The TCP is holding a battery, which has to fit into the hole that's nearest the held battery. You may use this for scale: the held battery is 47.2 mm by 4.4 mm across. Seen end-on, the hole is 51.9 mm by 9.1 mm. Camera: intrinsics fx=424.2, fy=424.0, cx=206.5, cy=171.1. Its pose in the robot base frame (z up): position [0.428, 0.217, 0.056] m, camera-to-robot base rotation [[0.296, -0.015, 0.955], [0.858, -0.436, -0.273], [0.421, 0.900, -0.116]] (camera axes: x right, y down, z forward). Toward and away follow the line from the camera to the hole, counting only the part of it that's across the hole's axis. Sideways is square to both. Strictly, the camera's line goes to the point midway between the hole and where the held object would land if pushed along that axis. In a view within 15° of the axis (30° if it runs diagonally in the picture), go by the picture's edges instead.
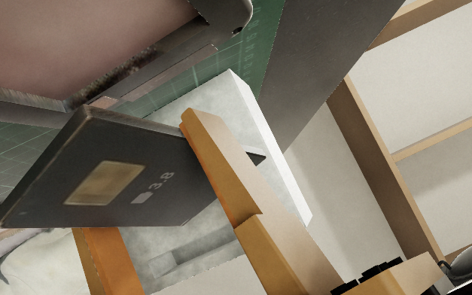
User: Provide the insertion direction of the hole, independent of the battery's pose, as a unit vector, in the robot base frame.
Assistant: [1.00, 0.00, 0.00]
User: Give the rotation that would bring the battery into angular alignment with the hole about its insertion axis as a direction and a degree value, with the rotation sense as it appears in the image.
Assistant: clockwise 9 deg
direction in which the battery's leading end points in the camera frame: [0.62, 0.09, 0.78]
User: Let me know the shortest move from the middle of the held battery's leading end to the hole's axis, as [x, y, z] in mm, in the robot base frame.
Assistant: [0.0, -24.0, 17.6]
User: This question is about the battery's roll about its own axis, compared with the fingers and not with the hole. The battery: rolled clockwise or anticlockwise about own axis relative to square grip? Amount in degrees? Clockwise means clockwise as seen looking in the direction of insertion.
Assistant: 0°
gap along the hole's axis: 17 mm
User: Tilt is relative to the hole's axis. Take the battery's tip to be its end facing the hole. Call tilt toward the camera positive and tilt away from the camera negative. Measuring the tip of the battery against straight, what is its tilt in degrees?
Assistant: +17°
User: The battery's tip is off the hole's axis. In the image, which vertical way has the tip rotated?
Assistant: Down
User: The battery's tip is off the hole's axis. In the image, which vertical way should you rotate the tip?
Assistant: Up
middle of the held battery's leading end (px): (220, 190)
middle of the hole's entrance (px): (200, 248)
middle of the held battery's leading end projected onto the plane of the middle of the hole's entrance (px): (231, 187)
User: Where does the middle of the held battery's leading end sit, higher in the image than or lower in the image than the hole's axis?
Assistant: higher
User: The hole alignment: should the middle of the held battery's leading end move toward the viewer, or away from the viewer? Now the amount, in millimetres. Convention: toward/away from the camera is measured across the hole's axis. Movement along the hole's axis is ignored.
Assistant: away, 23 mm
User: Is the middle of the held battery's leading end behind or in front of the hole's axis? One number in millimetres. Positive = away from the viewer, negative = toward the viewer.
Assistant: -23
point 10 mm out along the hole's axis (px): (192, 252)
